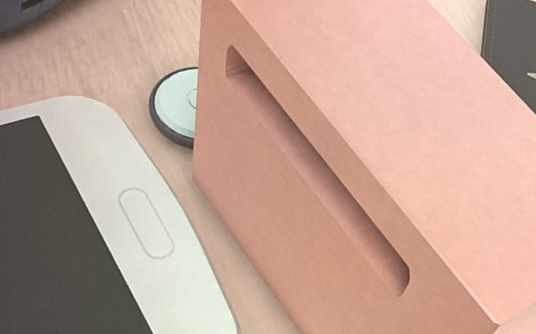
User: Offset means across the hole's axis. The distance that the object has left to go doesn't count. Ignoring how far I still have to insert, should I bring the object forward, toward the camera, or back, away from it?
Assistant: I should bring it back.
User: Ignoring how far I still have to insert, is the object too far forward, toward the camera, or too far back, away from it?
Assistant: It's too far forward.
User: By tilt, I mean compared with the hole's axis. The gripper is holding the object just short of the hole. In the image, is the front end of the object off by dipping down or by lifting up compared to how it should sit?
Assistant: down
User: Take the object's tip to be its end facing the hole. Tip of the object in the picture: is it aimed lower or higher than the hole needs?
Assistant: lower
